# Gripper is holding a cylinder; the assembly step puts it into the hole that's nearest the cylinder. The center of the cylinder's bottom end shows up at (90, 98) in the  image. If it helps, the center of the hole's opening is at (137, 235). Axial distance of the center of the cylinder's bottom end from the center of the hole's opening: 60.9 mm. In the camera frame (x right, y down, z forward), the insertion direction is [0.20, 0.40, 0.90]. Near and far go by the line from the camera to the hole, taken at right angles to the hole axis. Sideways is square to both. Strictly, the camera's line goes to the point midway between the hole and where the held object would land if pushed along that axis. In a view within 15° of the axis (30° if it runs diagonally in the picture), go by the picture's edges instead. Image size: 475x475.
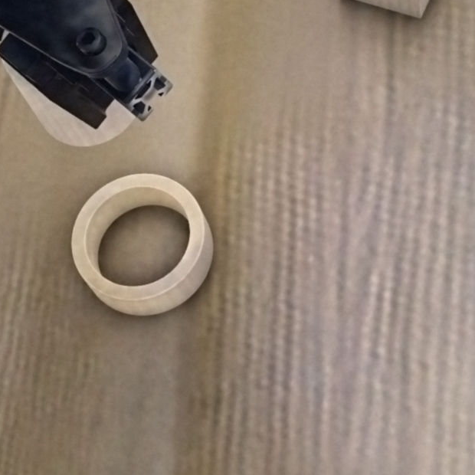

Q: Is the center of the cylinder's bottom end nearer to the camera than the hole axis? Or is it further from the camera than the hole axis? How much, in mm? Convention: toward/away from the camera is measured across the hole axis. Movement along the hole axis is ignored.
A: 12 mm further

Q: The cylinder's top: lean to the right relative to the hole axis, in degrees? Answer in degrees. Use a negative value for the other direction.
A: 0

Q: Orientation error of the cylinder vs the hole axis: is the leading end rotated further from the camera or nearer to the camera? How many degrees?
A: 1° nearer
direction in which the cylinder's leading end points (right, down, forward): [0.21, 0.42, 0.88]
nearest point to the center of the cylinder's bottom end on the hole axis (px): (82, 148)
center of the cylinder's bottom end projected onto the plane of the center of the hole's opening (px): (143, 190)
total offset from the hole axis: 15 mm
